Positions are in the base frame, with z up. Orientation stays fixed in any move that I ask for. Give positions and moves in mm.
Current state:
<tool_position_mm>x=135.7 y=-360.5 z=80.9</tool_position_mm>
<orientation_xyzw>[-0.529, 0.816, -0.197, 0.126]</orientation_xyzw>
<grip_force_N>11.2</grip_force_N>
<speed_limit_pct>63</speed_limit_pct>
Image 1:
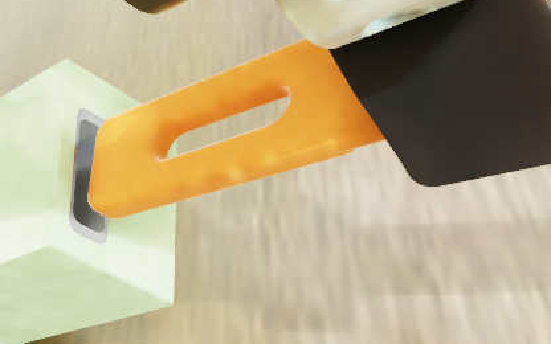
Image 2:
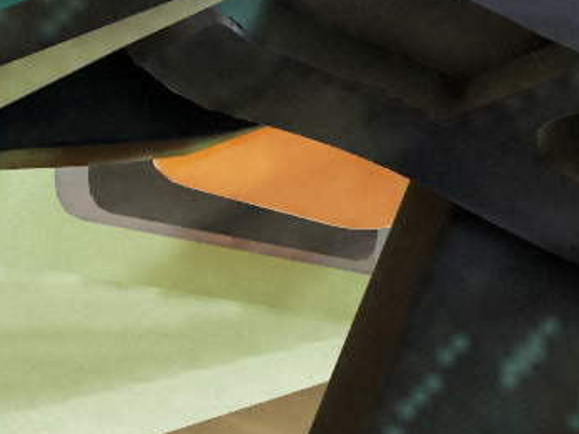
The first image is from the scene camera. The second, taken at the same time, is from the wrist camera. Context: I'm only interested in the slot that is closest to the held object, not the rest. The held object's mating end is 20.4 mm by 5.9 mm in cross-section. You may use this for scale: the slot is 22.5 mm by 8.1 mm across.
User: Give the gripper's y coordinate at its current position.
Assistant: -360.5 mm
